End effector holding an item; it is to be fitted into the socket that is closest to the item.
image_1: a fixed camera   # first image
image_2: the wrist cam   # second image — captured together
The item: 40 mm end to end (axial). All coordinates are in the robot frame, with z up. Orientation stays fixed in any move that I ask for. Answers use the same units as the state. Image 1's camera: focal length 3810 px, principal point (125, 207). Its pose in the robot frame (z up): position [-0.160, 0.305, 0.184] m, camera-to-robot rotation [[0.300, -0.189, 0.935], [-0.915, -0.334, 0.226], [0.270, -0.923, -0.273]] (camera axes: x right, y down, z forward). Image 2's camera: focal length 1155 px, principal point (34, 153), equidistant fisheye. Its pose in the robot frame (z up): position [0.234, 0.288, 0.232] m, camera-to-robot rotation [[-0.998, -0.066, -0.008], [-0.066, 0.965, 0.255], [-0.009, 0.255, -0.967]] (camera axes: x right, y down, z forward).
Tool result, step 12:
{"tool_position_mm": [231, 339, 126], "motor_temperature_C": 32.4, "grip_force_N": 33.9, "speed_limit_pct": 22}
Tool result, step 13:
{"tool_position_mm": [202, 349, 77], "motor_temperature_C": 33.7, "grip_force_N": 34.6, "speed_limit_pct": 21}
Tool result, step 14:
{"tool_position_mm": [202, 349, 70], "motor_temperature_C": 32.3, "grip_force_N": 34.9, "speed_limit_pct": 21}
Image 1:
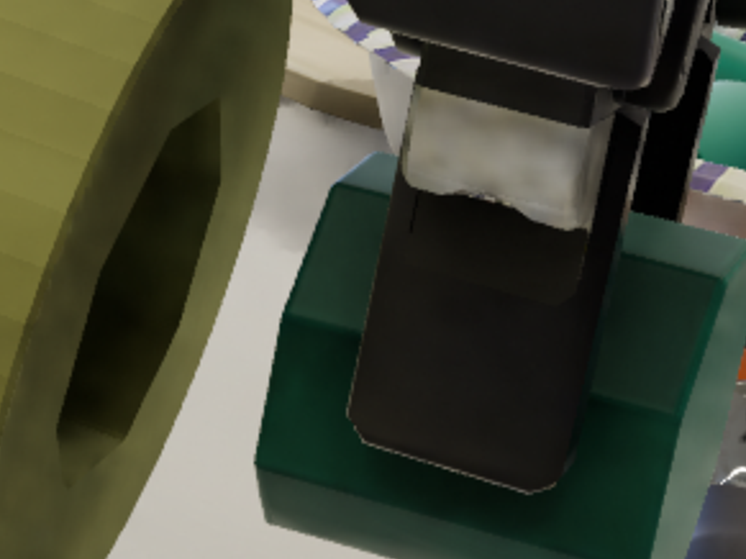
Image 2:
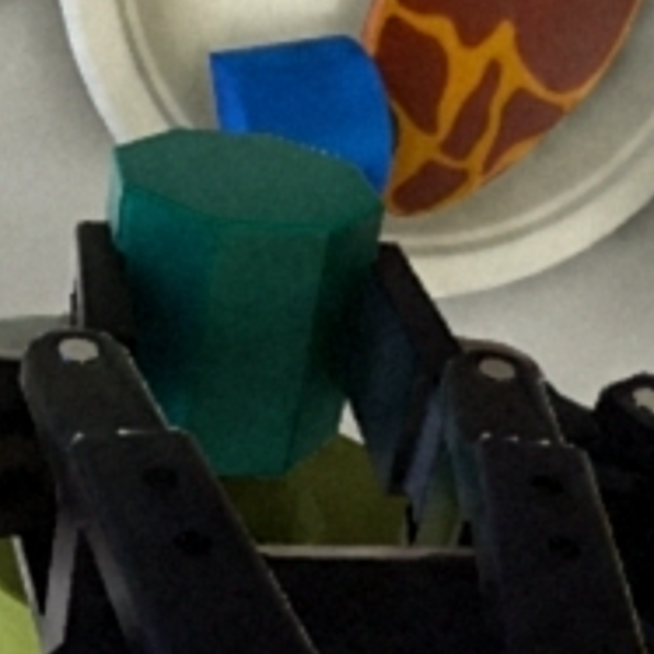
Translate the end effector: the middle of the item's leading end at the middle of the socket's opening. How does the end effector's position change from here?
[0, 18, -2]
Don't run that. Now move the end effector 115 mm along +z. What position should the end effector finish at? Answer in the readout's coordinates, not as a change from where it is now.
[202, 349, 185]
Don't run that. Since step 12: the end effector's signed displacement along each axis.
[-29, 10, -56]
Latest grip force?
34.9 N
